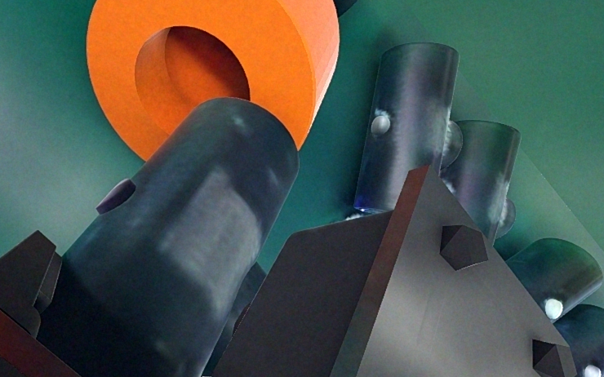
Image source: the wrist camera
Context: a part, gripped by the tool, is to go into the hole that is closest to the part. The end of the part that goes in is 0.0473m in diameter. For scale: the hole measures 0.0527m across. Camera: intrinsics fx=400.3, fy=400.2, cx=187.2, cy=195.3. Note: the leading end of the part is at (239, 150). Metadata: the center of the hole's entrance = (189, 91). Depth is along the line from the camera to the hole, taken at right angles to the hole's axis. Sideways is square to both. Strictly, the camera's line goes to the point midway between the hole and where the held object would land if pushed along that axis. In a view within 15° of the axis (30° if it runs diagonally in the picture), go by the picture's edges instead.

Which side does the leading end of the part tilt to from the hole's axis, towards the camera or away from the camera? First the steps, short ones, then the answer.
If it were straight, the part would be seen about 38° from end-on
It's seen about 43° from end-on
Its rear end leans 43 - 38 = 5° away from the camera, so its leading end points towards the camera
Answer: Towards
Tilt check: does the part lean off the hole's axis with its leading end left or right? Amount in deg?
1° right
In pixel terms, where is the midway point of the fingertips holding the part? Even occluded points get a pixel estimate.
(92, 354)
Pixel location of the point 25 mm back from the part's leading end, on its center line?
(211, 192)
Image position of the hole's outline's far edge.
(163, 130)
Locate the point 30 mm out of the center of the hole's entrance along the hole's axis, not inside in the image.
(155, 126)
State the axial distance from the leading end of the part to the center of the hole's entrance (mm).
17.4
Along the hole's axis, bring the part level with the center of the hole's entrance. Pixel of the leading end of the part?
(253, 128)
